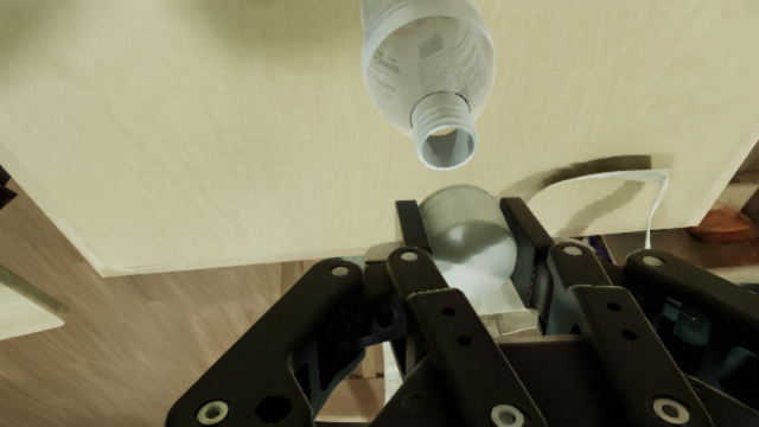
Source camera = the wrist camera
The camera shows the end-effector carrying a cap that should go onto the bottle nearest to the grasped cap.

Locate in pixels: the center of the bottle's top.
[447, 148]
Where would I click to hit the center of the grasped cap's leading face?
[456, 223]
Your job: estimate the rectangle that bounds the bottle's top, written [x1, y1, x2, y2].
[417, 124, 478, 170]
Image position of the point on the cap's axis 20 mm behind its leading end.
[468, 256]
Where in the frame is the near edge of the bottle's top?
[442, 125]
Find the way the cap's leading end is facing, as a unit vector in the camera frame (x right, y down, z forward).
[-0.05, -0.52, 0.85]
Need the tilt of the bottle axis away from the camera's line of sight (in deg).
43°
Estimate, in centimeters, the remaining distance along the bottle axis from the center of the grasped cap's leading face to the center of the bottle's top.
3.94 cm
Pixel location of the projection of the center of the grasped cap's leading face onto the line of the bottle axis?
[465, 221]
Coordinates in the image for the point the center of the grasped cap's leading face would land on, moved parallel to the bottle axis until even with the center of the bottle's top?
[440, 150]
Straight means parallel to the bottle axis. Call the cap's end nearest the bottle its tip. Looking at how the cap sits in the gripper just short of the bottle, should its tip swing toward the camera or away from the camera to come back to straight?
Its tip should swing 17° toward the camera.
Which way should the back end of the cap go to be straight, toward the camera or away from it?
Away from the camera, by 17°.
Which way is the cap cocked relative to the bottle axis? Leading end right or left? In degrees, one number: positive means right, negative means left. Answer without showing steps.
-4
